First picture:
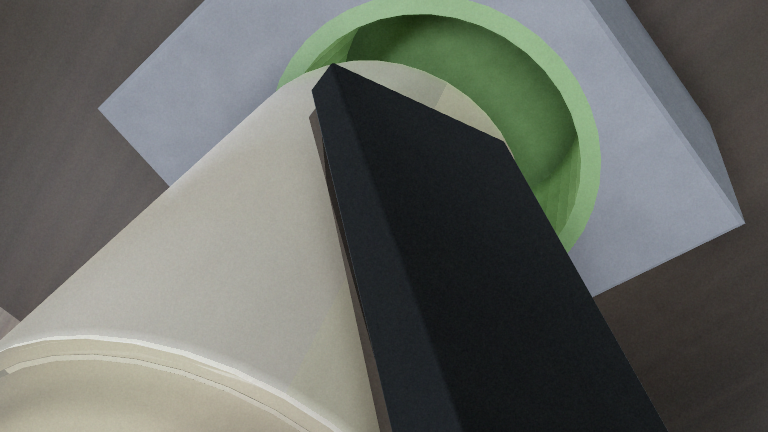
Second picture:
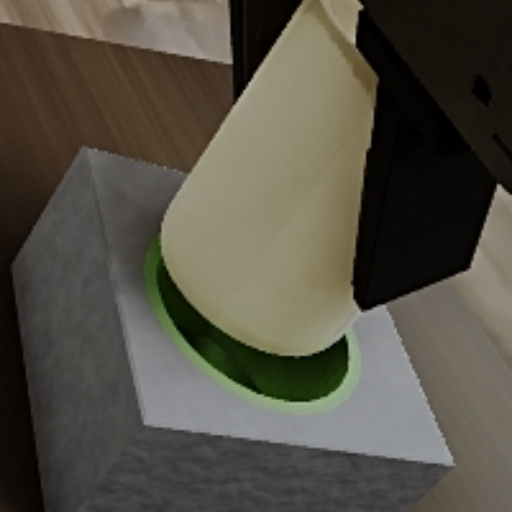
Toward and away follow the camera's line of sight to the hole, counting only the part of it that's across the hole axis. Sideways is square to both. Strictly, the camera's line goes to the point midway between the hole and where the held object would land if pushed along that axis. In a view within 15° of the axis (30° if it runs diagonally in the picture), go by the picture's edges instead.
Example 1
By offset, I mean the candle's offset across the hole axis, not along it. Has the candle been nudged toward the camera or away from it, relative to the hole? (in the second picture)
Away from it

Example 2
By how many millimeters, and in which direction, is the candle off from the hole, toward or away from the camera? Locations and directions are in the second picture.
7.4 mm away from the camera

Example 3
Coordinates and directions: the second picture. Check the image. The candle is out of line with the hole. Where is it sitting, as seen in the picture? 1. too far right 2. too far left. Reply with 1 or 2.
2
